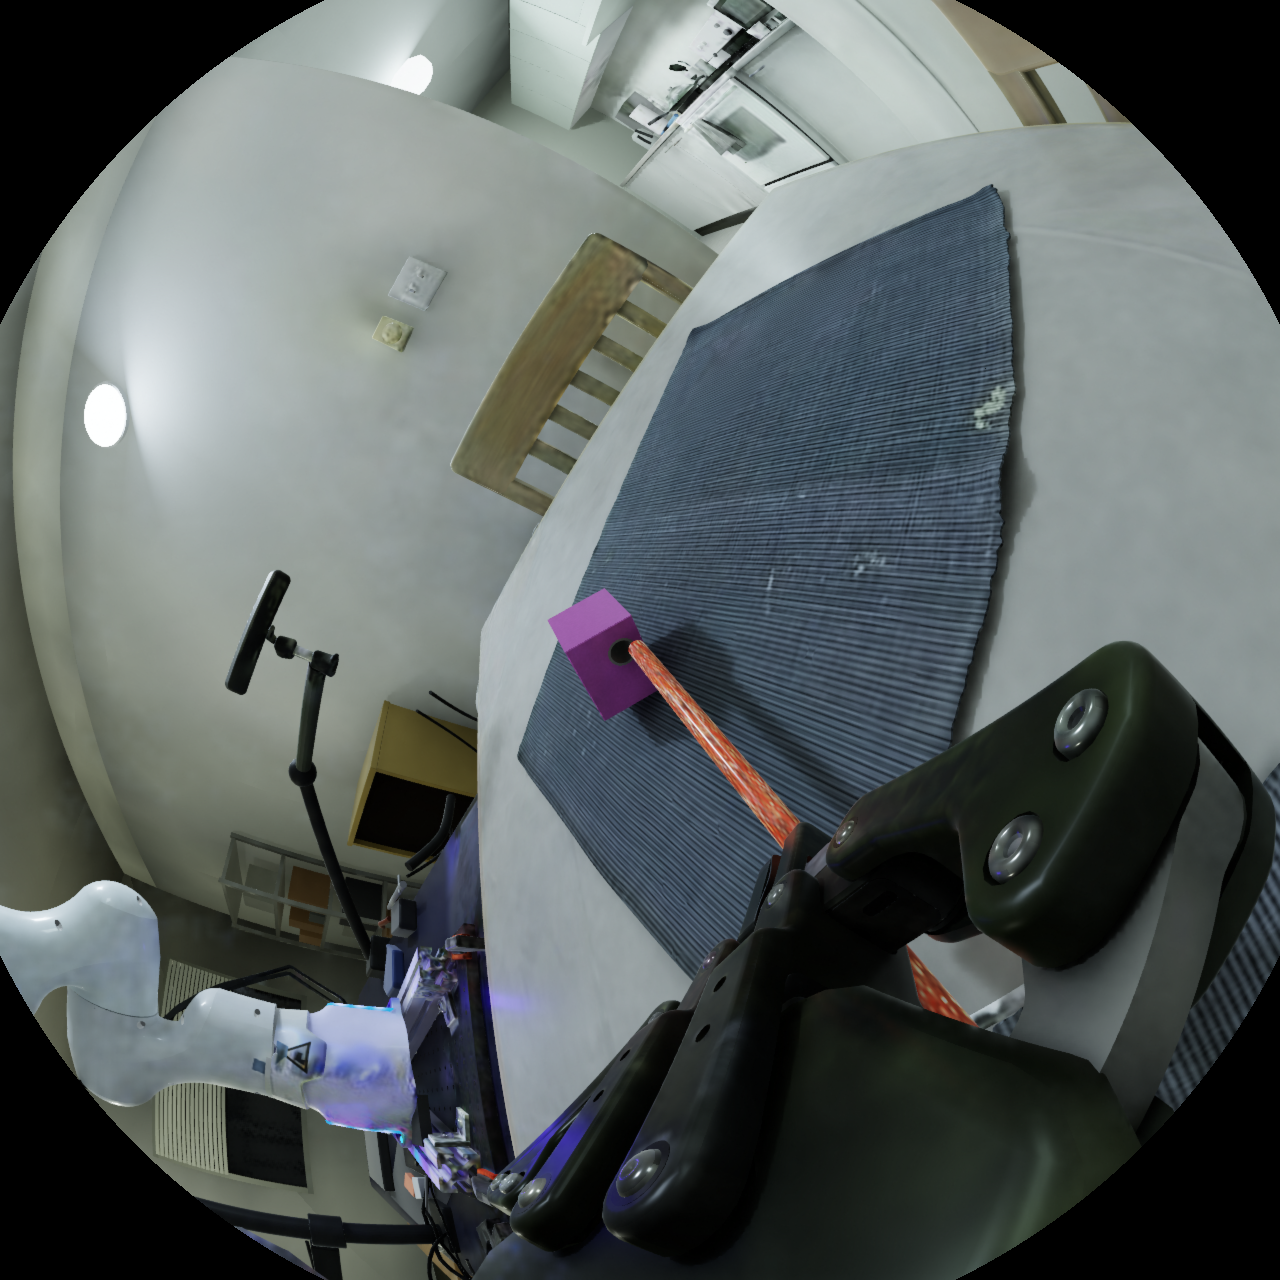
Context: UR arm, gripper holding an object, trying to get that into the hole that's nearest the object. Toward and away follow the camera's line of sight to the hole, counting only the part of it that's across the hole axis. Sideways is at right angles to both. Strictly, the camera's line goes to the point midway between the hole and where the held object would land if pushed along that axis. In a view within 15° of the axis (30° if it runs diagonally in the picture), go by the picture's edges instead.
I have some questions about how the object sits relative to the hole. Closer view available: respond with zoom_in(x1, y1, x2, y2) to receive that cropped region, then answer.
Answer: zoom_in(580, 590, 680, 690)
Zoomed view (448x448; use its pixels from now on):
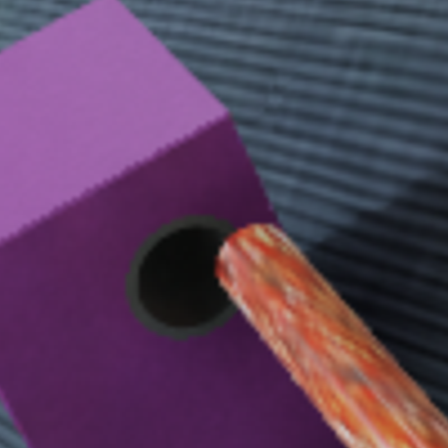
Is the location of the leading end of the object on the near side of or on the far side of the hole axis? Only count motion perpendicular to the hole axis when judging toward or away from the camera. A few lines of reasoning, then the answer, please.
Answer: Leading end at (253, 260), hole at (190, 277)
Gap along the axis ≈ 10.0 mm
Pushed straight in, it lands at (222, 224)
Its miss has a component of 20.7 px to the near side
Scale that way ≈ 7.74 px/mm
Offset = 20.7 / 7.74 = 2.7 mm
Answer: near side
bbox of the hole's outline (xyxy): [137, 226, 243, 327]
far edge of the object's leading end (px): (275, 286)
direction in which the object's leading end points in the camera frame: [-0.34, -0.39, 0.86]
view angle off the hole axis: 31 degrees
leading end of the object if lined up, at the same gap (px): (220, 315)
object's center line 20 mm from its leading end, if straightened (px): (324, 340)
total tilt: 1 degree
